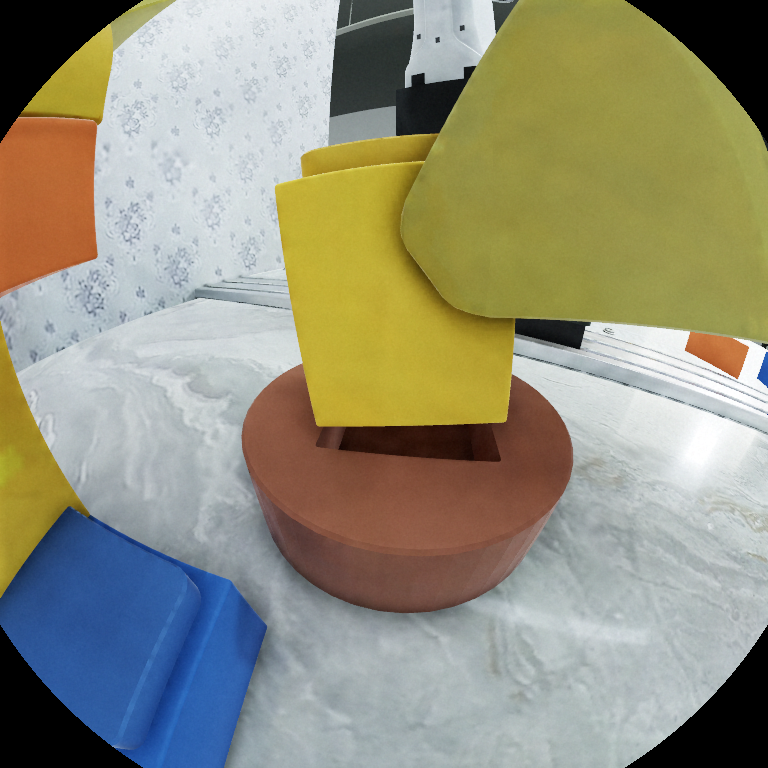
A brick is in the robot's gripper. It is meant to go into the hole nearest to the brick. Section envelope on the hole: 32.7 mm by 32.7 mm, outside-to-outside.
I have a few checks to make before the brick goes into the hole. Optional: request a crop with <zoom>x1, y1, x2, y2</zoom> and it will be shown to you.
<zoom>130, 60, 590, 520</zoom>
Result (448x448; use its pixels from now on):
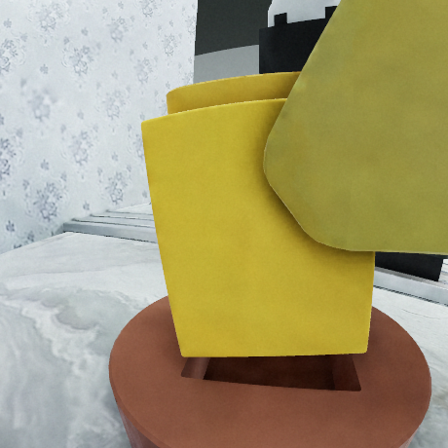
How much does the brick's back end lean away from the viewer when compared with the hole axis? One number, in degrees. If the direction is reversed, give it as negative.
1
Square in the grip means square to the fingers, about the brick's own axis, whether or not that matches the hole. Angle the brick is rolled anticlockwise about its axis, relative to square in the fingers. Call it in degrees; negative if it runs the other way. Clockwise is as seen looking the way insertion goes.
1
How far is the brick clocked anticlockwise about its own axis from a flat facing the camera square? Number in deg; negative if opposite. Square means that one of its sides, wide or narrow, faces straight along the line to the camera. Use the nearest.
-3
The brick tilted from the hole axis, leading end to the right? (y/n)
Yes
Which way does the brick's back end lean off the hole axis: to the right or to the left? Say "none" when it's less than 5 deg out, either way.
Left
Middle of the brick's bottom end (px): [275, 313]
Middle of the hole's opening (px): [274, 336]
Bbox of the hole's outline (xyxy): [179, 299, 362, 391]
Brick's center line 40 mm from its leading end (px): [259, 112]
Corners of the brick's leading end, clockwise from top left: [216, 288], [338, 283], [367, 353], [180, 357]
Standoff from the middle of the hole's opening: 0.0056 m
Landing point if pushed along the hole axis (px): [273, 336]
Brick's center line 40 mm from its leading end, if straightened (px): [288, 111]
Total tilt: 7 deg
